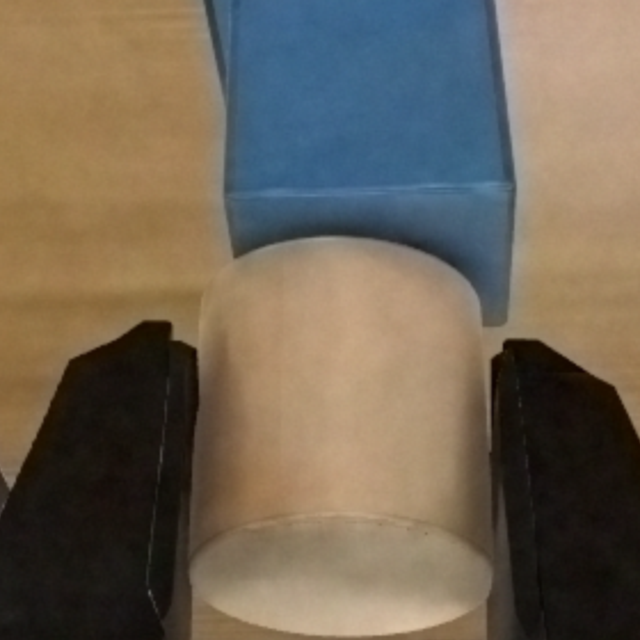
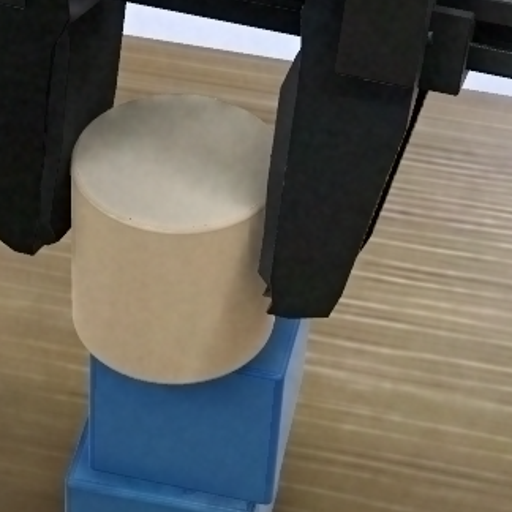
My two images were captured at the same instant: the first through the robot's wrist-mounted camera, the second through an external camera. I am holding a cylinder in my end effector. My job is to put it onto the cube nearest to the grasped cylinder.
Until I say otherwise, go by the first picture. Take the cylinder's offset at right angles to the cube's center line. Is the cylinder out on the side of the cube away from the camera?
Yes

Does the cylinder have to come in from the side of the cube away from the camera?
Yes
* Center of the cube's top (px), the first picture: (373, 266)
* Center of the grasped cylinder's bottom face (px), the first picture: (340, 307)
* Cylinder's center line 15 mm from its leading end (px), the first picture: (340, 442)
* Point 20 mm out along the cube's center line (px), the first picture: (377, 450)
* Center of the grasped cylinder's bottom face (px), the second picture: (173, 311)
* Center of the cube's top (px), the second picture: (208, 292)
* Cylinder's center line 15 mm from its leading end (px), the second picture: (175, 235)
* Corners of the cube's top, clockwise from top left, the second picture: (136, 213), (321, 247), (285, 379), (86, 341)
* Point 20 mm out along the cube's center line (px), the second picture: (213, 190)
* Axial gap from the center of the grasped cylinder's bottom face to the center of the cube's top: 1.2 mm
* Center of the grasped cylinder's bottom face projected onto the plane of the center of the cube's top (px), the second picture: (173, 317)
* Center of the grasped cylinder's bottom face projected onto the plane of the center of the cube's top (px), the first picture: (340, 297)

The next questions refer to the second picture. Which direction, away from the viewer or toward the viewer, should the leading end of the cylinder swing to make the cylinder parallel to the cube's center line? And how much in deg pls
0°
